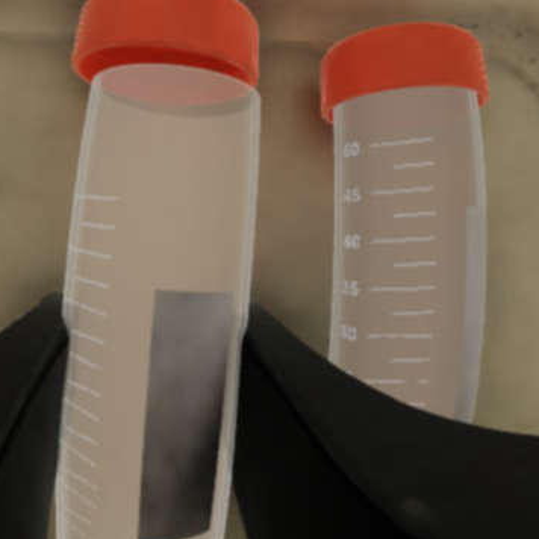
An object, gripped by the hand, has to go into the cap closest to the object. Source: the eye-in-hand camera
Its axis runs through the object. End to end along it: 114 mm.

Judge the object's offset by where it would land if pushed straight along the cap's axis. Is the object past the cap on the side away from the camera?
No

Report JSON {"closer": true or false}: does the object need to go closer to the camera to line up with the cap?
{"closer": false}

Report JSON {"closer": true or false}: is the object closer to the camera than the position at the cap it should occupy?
{"closer": true}

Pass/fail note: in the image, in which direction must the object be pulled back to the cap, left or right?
Left

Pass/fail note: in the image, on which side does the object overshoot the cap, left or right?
Right

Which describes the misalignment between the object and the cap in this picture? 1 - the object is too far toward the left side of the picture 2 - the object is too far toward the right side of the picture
2
